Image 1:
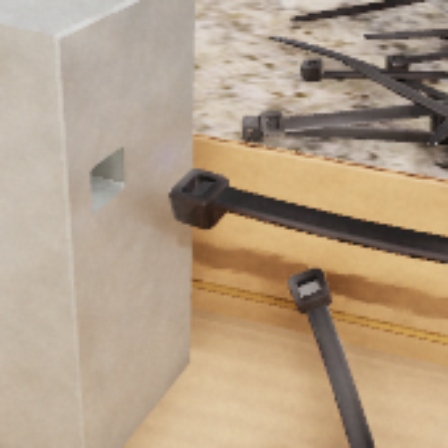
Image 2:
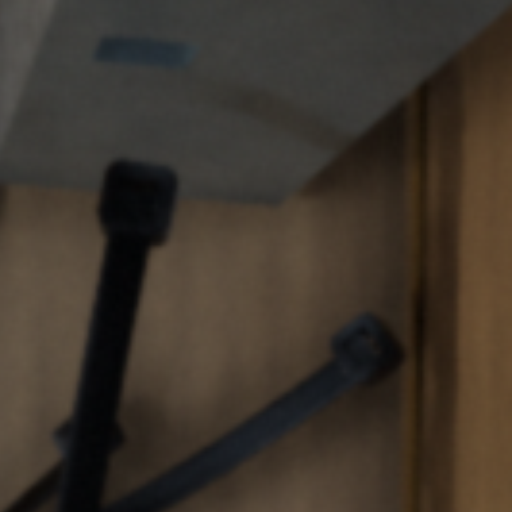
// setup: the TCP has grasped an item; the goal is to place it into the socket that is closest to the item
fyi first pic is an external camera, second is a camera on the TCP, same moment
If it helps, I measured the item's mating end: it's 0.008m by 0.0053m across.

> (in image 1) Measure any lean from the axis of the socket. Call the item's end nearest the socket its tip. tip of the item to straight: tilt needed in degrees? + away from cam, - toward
-4°

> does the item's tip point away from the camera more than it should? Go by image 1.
yes

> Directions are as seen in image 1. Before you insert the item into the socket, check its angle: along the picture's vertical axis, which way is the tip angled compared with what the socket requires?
Down

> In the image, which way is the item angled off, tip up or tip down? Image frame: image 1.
Tip down

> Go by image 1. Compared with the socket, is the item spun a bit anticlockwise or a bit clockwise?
anticlockwise

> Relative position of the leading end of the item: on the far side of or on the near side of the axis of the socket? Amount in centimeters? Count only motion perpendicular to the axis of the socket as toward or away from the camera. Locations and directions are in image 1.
0.02 cm to the far side
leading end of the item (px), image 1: (177, 194)
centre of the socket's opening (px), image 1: (108, 179)
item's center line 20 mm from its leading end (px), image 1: (304, 210)
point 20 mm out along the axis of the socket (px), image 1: (231, 208)
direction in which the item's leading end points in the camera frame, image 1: [-0.94, -0.15, 0.29]
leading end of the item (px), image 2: (142, 165)
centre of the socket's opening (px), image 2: (145, 52)
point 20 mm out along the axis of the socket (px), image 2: (134, 252)
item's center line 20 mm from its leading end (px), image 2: (132, 358)
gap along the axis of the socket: 1.13 cm
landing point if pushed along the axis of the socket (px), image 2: (148, 52)
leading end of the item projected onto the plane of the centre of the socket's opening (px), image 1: (109, 177)
